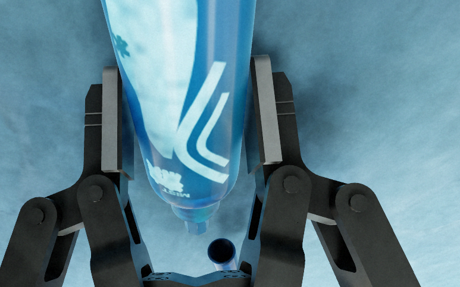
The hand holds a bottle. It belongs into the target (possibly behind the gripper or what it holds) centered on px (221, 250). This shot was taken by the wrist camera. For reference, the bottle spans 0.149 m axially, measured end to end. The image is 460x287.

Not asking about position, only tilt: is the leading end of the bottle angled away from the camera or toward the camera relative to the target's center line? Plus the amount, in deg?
3 degrees away
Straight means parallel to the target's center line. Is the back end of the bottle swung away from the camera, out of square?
No
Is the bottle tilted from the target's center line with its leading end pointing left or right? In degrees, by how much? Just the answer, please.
9 degrees left
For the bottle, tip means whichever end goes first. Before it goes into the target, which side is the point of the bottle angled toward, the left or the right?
It's angled toward the left.
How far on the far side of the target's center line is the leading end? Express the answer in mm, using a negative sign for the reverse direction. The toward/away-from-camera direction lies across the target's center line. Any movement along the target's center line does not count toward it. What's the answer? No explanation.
4.8
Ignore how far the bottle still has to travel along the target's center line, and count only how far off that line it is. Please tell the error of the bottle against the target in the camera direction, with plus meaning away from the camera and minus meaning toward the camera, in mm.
+4.8 mm
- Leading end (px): (196, 224)
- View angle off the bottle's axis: 29 degrees
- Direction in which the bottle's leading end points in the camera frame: [0.11, 0.63, 0.77]
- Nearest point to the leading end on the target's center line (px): (212, 226)
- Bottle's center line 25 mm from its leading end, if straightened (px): (187, 201)
